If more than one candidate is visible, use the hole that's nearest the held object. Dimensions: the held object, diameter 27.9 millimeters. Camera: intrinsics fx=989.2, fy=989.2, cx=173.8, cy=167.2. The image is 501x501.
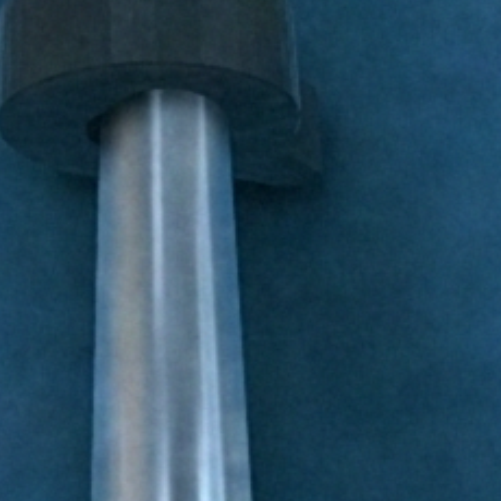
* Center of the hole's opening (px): x=148, y=130
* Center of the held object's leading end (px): x=164, y=126
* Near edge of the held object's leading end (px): x=164, y=87
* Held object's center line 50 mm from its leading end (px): x=168, y=339
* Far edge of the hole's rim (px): x=149, y=153
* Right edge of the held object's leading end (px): x=228, y=125
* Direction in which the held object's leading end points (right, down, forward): [-0.02, -0.84, 0.54]
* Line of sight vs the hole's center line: 68°
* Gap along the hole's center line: 5.7 mm
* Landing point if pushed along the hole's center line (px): x=163, y=102
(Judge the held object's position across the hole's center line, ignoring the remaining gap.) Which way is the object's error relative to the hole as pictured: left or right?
Right
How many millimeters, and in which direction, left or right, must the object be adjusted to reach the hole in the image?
3.6 mm, left
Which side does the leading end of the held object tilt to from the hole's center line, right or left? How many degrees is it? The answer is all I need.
Right, 1°
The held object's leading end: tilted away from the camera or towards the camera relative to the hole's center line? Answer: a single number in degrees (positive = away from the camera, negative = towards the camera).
13
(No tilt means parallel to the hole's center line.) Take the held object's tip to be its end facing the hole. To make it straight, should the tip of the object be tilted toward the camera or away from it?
The tip should be tilted 13° toward the camera.
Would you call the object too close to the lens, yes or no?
Yes
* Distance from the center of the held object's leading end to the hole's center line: 16.5 mm
